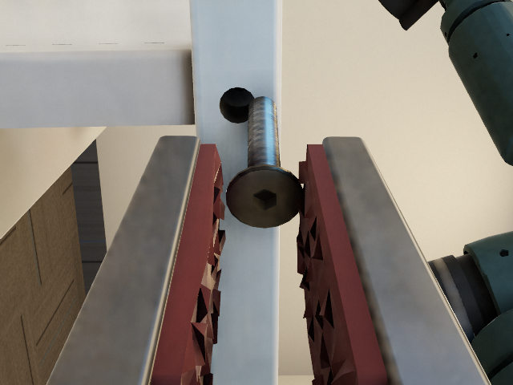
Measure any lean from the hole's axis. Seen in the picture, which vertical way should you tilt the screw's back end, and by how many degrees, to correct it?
Up, 14°
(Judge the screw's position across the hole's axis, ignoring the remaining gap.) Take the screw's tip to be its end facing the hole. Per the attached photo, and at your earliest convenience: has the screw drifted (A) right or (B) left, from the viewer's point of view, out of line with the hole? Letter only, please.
A
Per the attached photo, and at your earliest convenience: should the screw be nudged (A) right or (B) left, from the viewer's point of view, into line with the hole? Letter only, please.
B
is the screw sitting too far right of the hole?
yes
